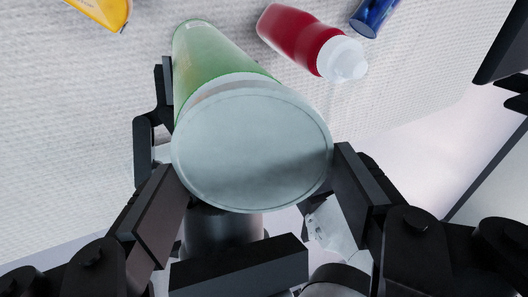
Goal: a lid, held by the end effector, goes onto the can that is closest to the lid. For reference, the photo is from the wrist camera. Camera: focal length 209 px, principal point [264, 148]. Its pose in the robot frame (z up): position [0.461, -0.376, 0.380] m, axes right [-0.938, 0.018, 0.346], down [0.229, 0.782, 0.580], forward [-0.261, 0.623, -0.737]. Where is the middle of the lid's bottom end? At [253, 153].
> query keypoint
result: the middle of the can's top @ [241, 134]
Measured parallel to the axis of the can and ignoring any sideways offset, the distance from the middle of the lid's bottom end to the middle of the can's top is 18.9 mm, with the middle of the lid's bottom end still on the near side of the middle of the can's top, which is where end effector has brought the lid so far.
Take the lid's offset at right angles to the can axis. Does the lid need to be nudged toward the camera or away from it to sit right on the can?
Away from it
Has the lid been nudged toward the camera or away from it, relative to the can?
Toward it
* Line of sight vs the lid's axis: 39°
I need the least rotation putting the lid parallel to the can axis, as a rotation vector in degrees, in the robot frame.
[-1, -19, 0]
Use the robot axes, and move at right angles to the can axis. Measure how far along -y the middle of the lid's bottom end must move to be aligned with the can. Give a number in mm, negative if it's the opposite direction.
-1
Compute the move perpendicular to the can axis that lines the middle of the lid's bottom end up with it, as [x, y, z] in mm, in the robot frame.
[0.6, 1.2, 0.0]
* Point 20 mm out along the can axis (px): [253, 157]
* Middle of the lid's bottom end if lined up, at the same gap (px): [252, 156]
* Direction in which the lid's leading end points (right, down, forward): [-0.03, -0.61, 0.80]
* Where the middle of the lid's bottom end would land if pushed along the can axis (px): [242, 132]
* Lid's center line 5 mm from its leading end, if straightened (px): [257, 160]
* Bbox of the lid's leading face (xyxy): [175, 79, 328, 201]
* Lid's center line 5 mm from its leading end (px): [253, 160]
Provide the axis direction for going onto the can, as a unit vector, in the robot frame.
[0.00, 0.00, -1.00]
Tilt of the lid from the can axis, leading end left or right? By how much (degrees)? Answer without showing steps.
17° right
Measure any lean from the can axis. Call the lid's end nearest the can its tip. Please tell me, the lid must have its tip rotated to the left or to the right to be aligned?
To the left.
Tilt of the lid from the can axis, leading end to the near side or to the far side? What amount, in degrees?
7° to the far side
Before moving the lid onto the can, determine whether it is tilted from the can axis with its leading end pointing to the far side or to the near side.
Far side
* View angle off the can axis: 36°
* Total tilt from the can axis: 19°
